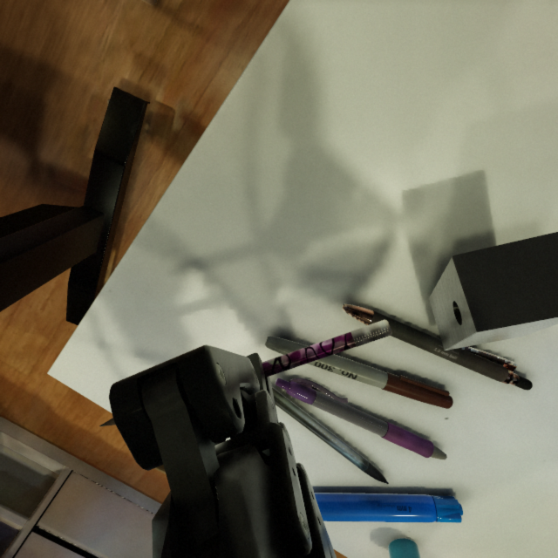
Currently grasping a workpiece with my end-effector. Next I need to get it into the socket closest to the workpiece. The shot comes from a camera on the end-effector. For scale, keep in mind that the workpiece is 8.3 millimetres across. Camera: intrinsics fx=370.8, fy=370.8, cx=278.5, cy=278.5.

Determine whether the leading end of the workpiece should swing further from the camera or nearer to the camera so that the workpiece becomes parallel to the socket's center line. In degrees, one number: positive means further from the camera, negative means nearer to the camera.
-2
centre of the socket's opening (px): [457, 313]
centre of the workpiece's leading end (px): [389, 326]
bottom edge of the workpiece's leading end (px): [392, 334]
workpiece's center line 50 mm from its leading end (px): [294, 359]
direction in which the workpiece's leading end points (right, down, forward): [0.93, -0.35, -0.13]
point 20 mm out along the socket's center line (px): [413, 321]
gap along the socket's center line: 31.6 mm
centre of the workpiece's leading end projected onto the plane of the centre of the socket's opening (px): [456, 313]
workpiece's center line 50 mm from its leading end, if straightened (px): [292, 346]
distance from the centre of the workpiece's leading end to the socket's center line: 1.9 mm
